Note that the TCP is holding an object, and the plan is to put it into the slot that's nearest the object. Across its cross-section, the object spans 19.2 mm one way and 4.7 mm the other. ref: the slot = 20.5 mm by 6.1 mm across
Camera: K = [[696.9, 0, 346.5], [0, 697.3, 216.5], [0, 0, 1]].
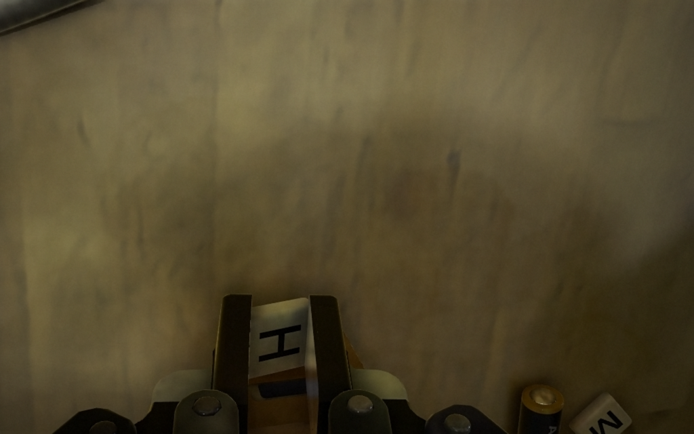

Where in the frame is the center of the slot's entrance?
(297, 387)
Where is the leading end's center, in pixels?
(274, 368)
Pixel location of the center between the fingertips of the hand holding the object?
(278, 324)
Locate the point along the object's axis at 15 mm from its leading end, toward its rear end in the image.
(276, 321)
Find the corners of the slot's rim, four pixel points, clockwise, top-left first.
(257, 385), (331, 376), (337, 389), (261, 399)
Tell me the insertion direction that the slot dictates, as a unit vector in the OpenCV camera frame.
[-0.08, 0.93, 0.37]
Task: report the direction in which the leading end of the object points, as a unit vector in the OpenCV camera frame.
[-0.09, 0.90, 0.43]
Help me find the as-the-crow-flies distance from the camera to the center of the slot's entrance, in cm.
19.2 cm
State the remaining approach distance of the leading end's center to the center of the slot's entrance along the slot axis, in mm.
5.5 mm
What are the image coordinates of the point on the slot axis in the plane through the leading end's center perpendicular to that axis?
(298, 369)
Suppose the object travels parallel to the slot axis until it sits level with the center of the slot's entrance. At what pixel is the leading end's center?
(273, 386)
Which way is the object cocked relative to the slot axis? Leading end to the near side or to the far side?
far side
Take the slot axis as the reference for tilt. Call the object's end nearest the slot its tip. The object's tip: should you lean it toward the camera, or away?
toward
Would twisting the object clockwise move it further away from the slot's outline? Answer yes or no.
No
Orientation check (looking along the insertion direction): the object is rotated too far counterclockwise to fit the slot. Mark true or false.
True
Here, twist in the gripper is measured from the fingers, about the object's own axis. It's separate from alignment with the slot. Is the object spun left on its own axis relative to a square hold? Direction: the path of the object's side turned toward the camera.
no
